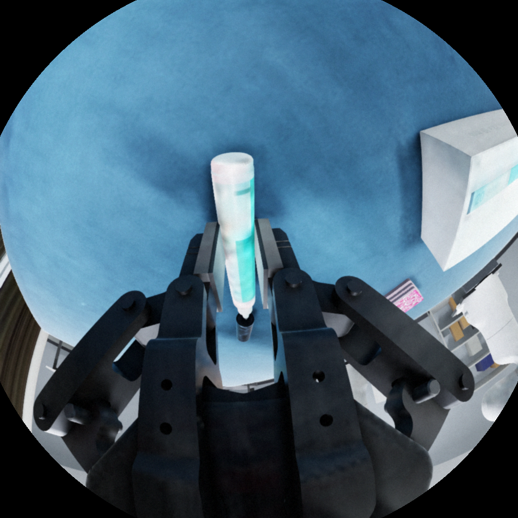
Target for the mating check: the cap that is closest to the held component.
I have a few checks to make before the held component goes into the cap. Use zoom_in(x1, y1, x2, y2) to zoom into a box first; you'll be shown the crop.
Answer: zoom_in(200, 250, 300, 350)
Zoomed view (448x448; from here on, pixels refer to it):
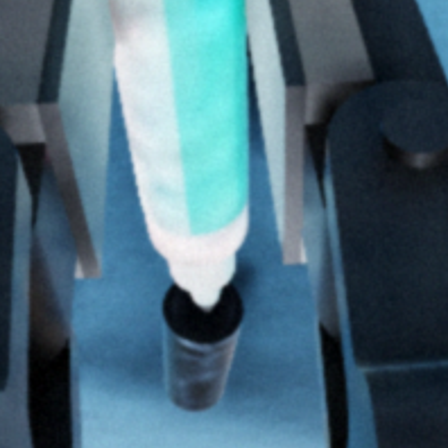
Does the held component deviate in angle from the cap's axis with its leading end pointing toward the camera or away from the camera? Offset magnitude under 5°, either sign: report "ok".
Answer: ok
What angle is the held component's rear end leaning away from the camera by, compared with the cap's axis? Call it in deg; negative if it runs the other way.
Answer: -2
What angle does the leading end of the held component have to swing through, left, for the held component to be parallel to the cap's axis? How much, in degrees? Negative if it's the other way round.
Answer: +6
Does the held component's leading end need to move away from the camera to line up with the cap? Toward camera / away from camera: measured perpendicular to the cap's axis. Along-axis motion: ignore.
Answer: yes
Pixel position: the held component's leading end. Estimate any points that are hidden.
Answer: (207, 307)
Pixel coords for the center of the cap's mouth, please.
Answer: (203, 307)
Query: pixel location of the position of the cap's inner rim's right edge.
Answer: (234, 311)
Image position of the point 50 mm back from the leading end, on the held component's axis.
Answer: (191, 161)
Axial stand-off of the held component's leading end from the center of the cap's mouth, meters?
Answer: 0.005 m
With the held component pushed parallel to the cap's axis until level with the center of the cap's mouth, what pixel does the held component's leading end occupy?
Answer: (206, 317)
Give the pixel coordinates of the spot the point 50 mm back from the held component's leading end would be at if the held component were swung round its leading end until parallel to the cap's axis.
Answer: (226, 153)
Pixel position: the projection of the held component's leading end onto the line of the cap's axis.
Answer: (204, 297)
